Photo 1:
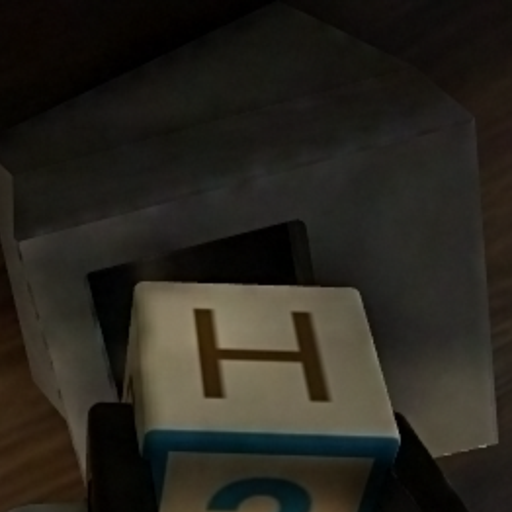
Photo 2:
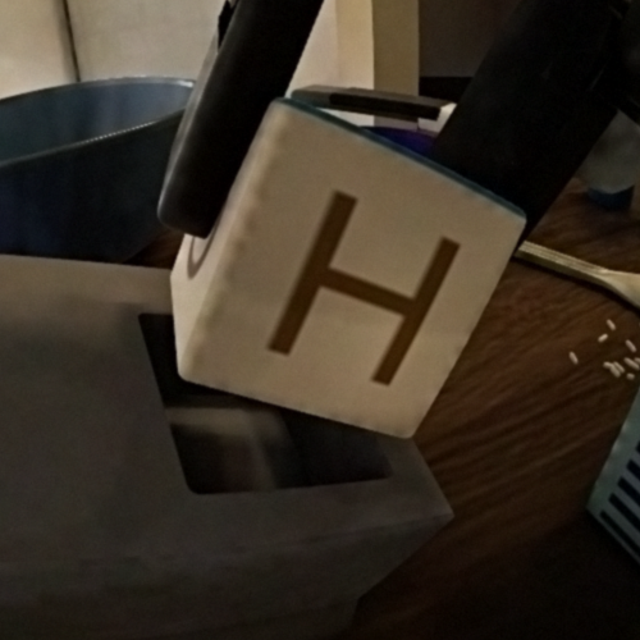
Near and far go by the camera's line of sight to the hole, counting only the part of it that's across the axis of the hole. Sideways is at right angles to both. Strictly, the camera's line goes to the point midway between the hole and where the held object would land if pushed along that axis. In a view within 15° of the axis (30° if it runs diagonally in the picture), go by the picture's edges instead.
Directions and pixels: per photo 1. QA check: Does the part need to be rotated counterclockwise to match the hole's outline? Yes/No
Yes

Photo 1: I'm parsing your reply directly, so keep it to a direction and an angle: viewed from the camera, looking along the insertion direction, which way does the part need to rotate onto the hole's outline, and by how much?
counterclockwise 16°

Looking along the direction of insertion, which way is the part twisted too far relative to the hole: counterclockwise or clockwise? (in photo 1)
clockwise

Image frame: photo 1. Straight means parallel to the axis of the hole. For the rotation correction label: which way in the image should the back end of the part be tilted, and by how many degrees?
Right, 7°

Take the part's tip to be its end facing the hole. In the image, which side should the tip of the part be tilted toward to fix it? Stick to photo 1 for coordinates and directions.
Left

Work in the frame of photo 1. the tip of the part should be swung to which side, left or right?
left

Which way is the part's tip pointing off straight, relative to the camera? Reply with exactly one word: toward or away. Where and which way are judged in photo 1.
toward

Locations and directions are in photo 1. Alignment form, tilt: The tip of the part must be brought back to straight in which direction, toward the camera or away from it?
The tip must be brought back 12° away from the camera.

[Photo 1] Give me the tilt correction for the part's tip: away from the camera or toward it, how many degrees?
Away from the camera, 12°

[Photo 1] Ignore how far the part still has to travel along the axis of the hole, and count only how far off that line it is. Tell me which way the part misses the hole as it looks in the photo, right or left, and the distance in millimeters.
Right, 1.6 millimeters

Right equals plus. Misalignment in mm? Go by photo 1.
1.6 mm

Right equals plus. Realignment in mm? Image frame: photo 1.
-1.6 mm
